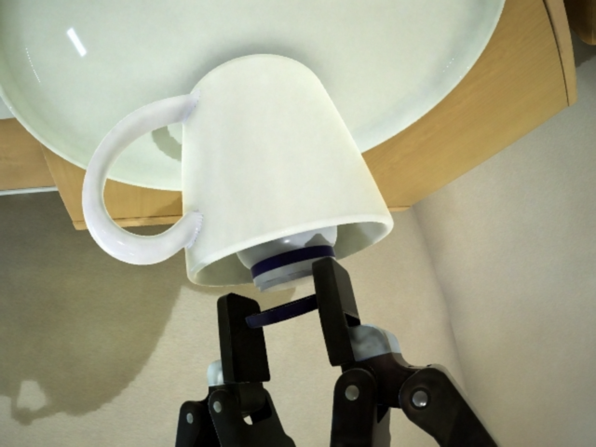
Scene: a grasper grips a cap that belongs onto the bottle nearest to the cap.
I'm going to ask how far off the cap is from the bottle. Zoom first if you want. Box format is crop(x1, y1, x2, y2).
crop(210, 200, 390, 380)
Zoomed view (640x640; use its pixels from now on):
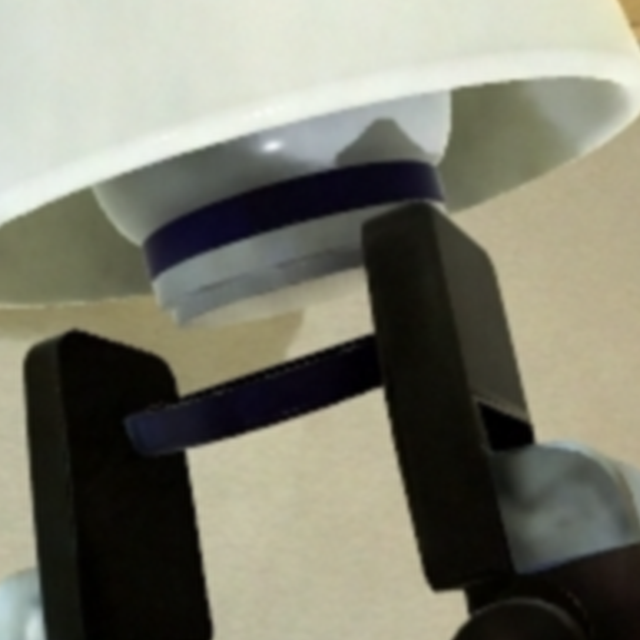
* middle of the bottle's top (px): (312, 295)
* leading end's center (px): (288, 364)
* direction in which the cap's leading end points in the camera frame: [-0.32, -0.92, 0.23]
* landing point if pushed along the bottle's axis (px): (270, 298)

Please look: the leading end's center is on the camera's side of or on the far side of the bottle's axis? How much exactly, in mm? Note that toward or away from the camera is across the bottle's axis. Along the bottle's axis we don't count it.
Can't tell exactly from this view: probably between 15 mm to the camera's side and 4 mm to the far side. I'd look again from closer, or from another side.

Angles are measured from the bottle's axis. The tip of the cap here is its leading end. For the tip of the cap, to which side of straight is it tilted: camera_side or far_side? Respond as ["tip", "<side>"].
["tip", "camera_side"]

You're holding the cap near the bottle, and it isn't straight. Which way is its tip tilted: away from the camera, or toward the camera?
toward
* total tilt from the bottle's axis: 5 deg
